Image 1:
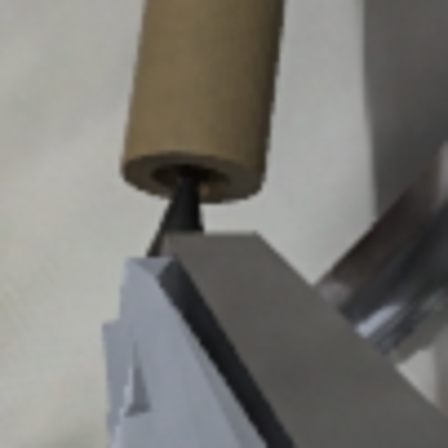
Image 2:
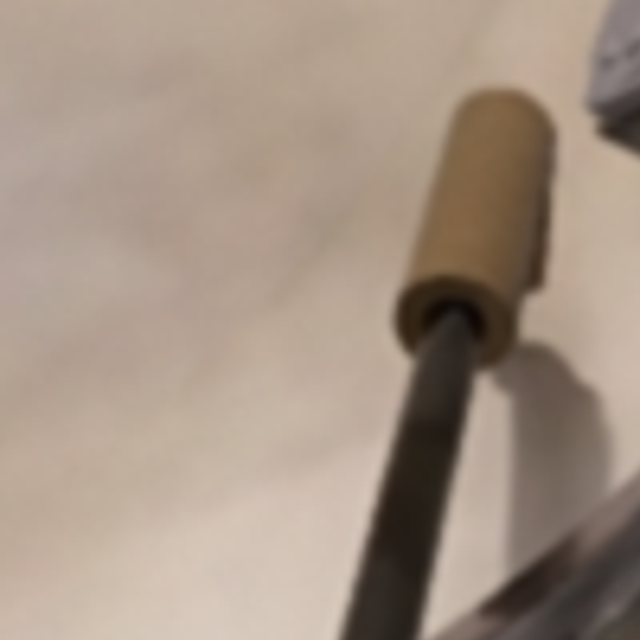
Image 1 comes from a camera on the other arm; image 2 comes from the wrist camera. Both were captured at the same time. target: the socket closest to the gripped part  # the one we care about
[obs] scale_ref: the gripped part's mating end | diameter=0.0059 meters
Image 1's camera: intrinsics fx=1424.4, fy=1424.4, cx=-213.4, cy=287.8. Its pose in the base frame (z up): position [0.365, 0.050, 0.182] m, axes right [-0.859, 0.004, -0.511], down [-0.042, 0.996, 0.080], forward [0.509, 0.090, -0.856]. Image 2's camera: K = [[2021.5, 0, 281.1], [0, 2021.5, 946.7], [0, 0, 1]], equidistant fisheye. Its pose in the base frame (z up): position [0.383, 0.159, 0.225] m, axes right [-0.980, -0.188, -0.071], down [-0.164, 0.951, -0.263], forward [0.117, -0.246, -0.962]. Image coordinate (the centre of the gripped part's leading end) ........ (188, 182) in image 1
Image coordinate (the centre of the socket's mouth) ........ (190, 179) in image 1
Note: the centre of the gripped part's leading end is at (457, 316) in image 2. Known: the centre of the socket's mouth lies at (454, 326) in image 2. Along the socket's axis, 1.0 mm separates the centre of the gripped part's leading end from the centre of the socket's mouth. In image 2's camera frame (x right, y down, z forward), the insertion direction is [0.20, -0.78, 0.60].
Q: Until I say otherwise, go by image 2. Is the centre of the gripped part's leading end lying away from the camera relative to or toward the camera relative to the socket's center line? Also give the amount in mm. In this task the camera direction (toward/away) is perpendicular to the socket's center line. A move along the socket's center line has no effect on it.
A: toward, 2 mm

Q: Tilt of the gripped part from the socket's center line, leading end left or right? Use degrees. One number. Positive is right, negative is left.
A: 0

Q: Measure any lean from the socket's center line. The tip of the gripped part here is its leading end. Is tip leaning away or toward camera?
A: away

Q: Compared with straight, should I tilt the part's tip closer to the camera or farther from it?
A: Closer to the camera.
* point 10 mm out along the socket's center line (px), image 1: (176, 287)
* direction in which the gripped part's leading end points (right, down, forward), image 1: [0.23, -0.90, 0.36]
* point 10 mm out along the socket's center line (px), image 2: (439, 385)
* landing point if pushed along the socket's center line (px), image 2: (459, 311)
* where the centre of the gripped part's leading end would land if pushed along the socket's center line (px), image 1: (189, 170)
